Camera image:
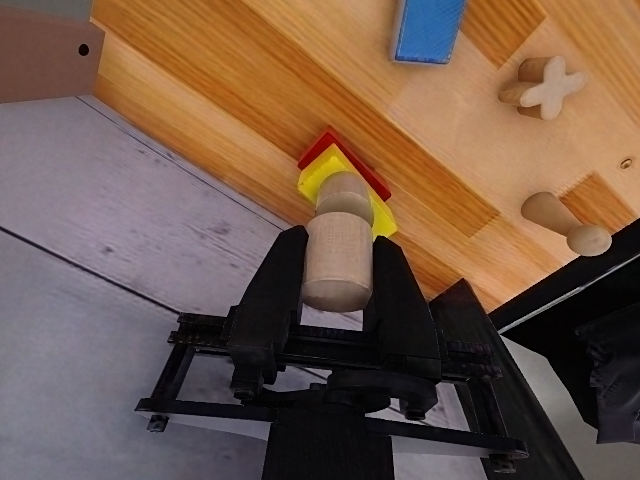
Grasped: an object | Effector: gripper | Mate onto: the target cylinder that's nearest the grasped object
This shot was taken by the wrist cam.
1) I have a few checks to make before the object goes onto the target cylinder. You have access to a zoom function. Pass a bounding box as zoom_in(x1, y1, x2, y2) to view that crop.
zoom_in(260, 160, 430, 330)
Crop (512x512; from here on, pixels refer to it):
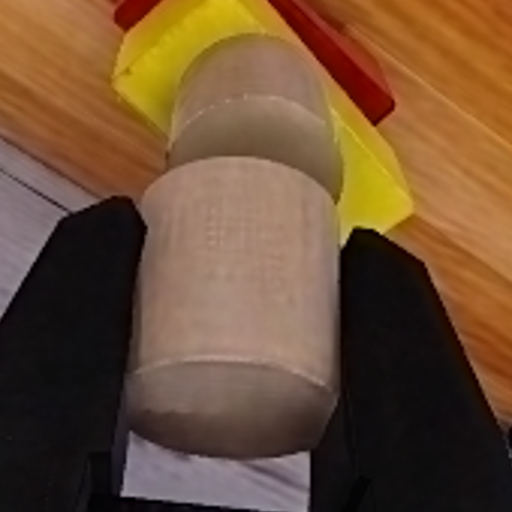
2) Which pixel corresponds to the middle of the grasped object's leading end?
(237, 222)
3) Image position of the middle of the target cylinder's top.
(254, 179)
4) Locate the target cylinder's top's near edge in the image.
(252, 94)
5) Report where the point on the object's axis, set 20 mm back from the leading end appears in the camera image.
(230, 344)
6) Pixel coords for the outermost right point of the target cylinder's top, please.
(346, 176)
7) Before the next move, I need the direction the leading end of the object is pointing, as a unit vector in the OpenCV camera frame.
[0.08, -0.80, 0.59]
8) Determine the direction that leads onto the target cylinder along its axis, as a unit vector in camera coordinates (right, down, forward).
[0.05, -0.53, 0.84]
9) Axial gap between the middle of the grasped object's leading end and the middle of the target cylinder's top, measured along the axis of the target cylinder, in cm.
1.31 cm
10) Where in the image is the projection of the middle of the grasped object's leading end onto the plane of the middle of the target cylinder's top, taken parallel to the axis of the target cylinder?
(236, 179)
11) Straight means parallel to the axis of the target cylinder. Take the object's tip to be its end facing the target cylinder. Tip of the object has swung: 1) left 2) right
2
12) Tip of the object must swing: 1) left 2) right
1
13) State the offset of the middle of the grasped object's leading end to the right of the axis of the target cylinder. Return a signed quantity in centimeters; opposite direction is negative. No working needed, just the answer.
-0.27
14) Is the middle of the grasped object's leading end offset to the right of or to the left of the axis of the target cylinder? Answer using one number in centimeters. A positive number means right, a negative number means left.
-0.27
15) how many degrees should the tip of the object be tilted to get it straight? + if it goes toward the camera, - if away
-21°
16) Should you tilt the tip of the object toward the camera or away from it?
away
